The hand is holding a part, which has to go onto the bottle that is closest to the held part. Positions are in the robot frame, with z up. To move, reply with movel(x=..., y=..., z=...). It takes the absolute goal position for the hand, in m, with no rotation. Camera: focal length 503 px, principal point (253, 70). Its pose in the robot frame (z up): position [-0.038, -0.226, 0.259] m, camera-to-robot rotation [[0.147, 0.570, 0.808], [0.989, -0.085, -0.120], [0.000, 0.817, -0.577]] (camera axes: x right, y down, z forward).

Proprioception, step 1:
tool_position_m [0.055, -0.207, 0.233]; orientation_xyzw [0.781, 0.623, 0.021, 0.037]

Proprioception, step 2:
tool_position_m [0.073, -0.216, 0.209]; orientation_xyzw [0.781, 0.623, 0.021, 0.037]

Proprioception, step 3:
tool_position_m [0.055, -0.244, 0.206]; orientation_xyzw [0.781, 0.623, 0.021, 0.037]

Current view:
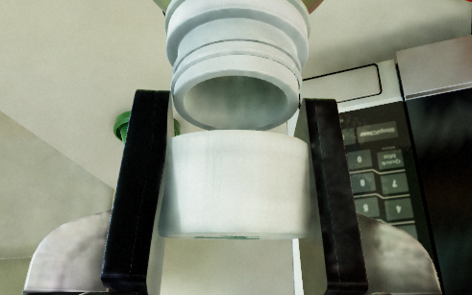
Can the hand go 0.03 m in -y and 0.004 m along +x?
movel(x=0.059, y=-0.274, z=0.206)

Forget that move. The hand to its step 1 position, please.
movel(x=0.055, y=-0.207, z=0.233)

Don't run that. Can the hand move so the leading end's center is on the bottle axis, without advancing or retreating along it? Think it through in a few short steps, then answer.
Now at [0.055, -0.244, 0.206]
Move by [-0.004, 0.001, 0.000]
x: 0.055 - 0.004 = 0.051
y: -0.244 + 0.001 = -0.243
z: 0.206 + 0.000 = 0.206
So: movel(x=0.051, y=-0.243, z=0.206)
